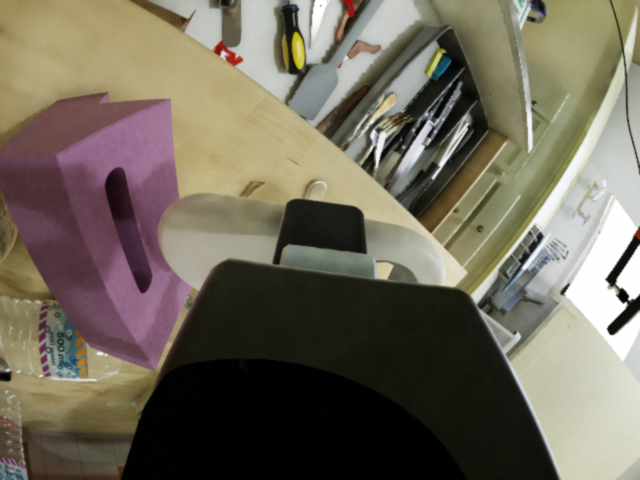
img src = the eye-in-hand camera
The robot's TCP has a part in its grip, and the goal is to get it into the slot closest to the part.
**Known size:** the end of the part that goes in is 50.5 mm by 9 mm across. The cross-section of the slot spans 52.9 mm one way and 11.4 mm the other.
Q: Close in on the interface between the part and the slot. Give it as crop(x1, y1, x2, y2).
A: crop(80, 130, 280, 330)
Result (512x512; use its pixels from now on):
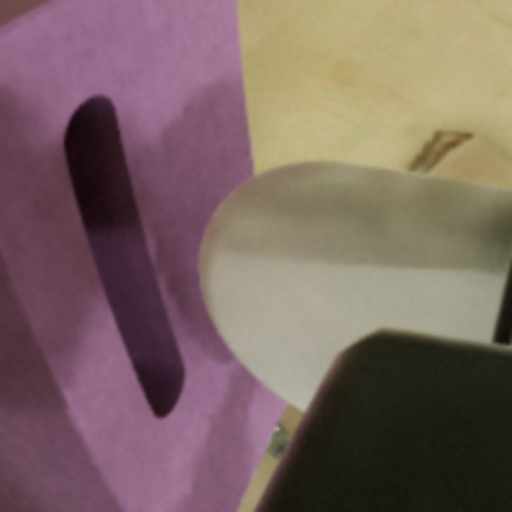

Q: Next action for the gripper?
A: Tilt the part's back end 3° toward the top of the picture, pivoting on its leading end. Twist it 6° clockwise, as seen from its back end. Move the part 10 mm to the near side. Then guide it straight in.

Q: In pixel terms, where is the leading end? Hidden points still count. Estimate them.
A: x=209, y=288

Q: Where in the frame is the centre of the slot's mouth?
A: x=129, y=276

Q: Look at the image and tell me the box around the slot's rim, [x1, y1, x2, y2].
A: [65, 97, 184, 418]

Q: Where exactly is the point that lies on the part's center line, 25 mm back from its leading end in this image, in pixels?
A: x=359, y=322

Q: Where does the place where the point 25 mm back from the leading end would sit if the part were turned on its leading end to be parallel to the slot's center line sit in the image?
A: x=363, y=313

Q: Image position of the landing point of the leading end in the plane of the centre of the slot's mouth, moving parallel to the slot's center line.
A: x=164, y=280

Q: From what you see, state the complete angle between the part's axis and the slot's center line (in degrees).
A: 3°
